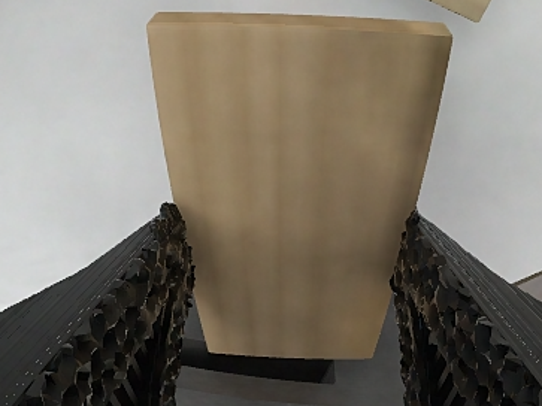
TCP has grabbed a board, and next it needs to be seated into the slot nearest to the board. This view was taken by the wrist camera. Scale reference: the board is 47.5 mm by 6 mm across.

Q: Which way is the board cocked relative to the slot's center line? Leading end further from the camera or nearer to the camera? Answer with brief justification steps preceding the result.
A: Leading end at (290, 350)
50 mm back along its center line: (293, 239)
If it were straight, that would be at (336, 231)
The difference has a component of 17.5 px nearer to the camera
At about 3.07 px/mm, that's 17.5 / 3.07 = 5.7 mm
Its back end leans asin(5.7 / 50) = 7° that way, so its leading end points further from the camera
Answer: Further
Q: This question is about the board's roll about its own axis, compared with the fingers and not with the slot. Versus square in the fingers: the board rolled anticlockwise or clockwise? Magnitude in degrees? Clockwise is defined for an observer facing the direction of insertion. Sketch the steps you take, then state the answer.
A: Across its leading end, its midline runs from (209, 344) to (372, 350)
Square in the fingers, that would run from (209, 345) to (371, 349)
So it's rolled about 1° clockwise
Answer: Clockwise, 1 deg
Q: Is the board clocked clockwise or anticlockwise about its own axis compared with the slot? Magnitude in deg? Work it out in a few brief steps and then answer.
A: Across its leading end, its midline runs from (209, 344) to (372, 350)
Matched to the slot, that would run from (209, 346) to (371, 349)
So it's rolled about 1° clockwise
Answer: Clockwise, 1 deg
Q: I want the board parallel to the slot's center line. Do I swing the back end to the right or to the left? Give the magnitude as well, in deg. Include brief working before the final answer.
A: Leading end at (290, 350)
50 mm back along its center line: (293, 239)
If it were straight, that would be at (336, 231)
The difference has a component of 38.9 px to the left
At about 4.63 px/mm, that's 38.9 / 4.63 = 8.4 mm
Its back end leans asin(8.4 / 50) = 10° that way, so its leading end points to the right
Answer: Right, 10 deg
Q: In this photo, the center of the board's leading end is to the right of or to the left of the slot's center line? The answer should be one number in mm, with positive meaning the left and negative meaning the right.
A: -9.5
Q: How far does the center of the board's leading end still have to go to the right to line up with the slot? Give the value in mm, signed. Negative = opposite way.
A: -9.5
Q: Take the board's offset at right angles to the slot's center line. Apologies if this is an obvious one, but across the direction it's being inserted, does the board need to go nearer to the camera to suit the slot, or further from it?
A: nearer
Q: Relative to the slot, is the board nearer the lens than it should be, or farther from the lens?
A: Farther
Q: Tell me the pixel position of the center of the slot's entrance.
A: (251, 362)
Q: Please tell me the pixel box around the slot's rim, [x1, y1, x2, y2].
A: [164, 334, 335, 384]
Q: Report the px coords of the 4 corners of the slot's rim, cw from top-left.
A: (169, 334), (333, 357), (335, 384), (164, 361)
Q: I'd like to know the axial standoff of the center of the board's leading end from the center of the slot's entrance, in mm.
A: 9.4 mm
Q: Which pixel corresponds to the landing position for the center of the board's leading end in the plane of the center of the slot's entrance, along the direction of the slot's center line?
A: (284, 365)
